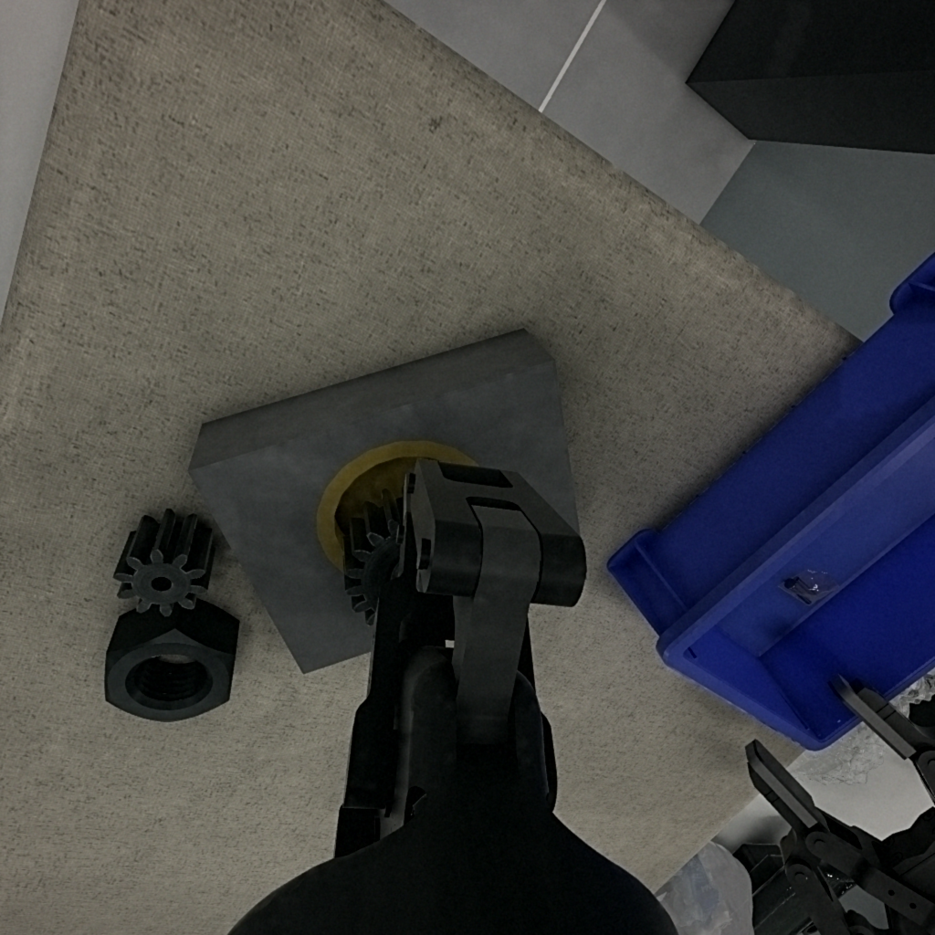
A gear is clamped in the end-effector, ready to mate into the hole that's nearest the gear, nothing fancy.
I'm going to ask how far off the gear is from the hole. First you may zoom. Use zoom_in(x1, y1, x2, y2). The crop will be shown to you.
zoom_in(270, 380, 560, 670)
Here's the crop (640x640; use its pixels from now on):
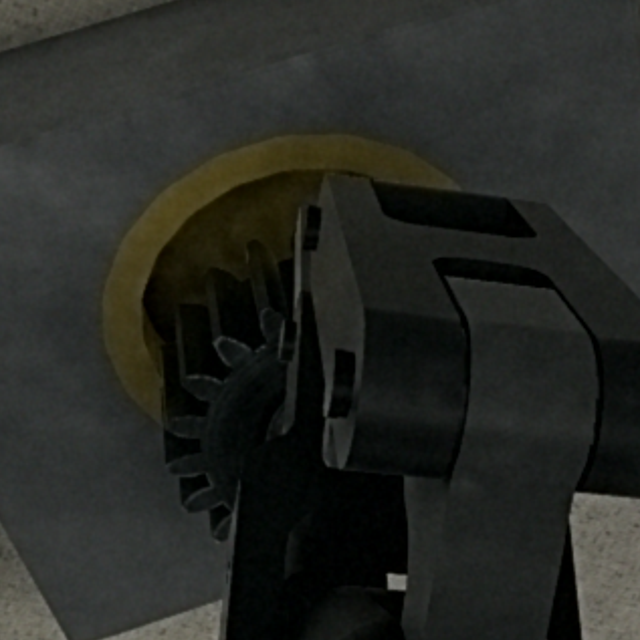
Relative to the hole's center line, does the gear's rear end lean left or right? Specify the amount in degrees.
0°
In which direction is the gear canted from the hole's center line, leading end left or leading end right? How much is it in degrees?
0°
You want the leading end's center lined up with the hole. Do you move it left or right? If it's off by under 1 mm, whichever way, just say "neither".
neither
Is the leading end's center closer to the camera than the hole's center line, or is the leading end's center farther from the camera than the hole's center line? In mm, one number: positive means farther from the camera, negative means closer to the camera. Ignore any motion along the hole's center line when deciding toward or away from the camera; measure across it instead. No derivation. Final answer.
8.4
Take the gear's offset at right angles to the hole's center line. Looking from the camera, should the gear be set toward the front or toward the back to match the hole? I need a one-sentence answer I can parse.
It should be set toward the front.
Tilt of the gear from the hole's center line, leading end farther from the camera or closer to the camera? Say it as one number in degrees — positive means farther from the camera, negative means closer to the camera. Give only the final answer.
4
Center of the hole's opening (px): (305, 308)
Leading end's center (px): (319, 361)
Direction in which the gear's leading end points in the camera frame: [-0.22, -0.44, 0.87]
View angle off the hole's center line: 36°
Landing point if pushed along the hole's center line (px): (316, 348)
